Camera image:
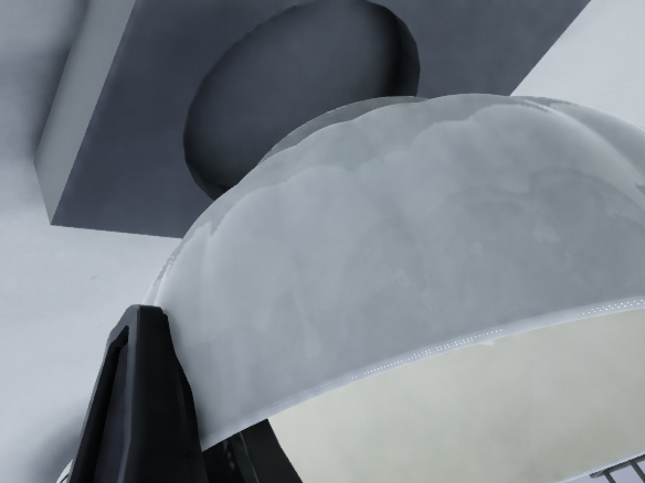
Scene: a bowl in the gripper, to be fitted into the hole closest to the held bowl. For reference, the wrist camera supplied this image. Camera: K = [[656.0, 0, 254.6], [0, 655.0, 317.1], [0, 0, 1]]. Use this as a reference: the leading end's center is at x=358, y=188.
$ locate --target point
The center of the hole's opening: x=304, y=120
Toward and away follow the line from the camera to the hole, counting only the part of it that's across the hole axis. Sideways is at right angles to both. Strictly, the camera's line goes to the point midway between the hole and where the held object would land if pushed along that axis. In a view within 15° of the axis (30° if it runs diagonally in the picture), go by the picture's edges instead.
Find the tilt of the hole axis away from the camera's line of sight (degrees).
46 degrees
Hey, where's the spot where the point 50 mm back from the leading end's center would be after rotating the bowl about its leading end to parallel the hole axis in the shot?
x=472, y=368
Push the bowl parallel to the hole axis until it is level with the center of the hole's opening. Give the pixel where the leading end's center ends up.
x=288, y=79
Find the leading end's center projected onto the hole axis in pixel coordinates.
x=370, y=226
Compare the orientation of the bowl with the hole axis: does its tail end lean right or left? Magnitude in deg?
left, 10 degrees
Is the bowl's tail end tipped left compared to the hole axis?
yes
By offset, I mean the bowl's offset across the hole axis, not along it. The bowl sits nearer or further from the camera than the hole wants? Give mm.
Nearer, 16.0 mm.
